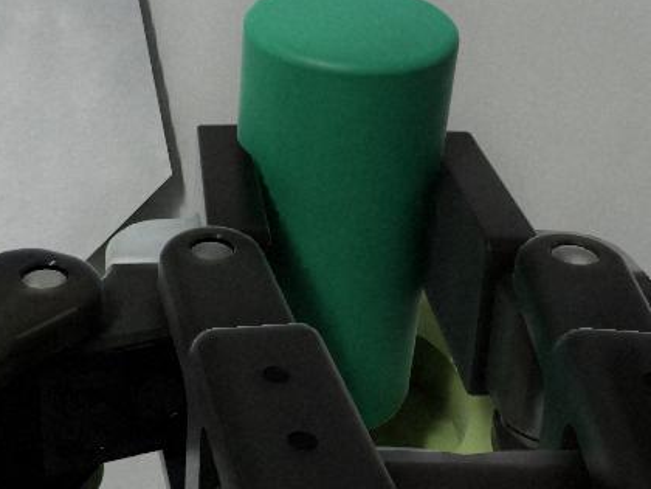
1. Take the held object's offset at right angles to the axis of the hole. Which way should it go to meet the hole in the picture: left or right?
Right
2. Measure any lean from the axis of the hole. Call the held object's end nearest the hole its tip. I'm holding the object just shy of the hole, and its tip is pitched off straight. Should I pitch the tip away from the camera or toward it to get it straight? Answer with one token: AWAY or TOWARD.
AWAY
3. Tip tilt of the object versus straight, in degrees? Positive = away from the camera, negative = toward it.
-8.2°
